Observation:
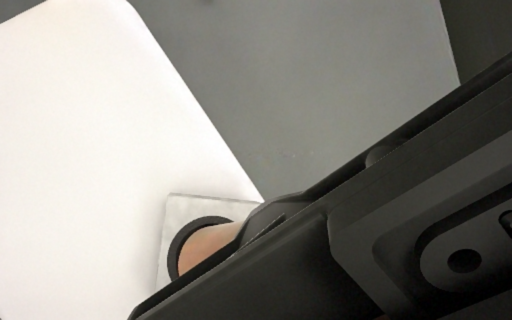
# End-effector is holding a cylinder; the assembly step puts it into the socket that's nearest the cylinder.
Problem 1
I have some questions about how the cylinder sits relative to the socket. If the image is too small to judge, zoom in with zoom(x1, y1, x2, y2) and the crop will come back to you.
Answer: zoom(140, 170, 290, 320)
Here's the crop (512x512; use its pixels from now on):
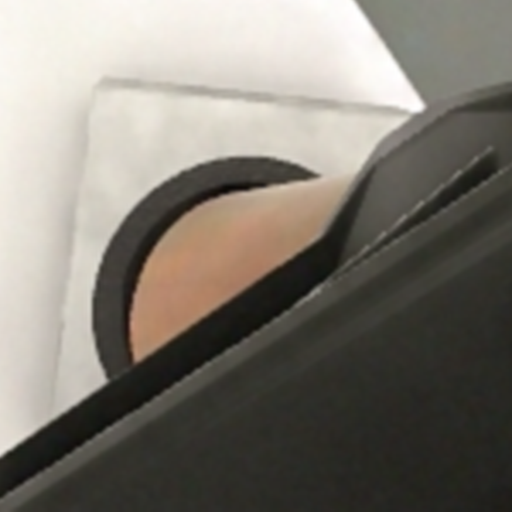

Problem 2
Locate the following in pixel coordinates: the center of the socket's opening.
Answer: x=243, y=302

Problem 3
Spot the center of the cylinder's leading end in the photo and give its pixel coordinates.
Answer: x=248, y=315

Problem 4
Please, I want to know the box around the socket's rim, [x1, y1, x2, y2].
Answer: [120, 182, 359, 424]

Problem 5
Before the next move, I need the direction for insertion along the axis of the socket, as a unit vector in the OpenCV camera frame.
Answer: [-0.22, 0.05, 0.97]

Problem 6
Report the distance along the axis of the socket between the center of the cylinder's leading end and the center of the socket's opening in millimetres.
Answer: 10.5 mm

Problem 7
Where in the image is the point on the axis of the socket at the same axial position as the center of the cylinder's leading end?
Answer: x=247, y=318

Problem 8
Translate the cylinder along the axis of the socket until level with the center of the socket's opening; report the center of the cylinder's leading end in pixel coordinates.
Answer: x=244, y=299

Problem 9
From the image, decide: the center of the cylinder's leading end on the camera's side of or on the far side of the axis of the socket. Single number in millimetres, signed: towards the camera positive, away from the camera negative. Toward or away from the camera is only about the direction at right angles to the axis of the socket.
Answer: +0.4

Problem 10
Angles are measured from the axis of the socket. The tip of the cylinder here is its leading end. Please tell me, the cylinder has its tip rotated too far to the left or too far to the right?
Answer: Too far to the left.

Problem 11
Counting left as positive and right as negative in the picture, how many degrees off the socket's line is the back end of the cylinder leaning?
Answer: -22.5°

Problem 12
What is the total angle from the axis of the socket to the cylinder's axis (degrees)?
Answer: 23.5
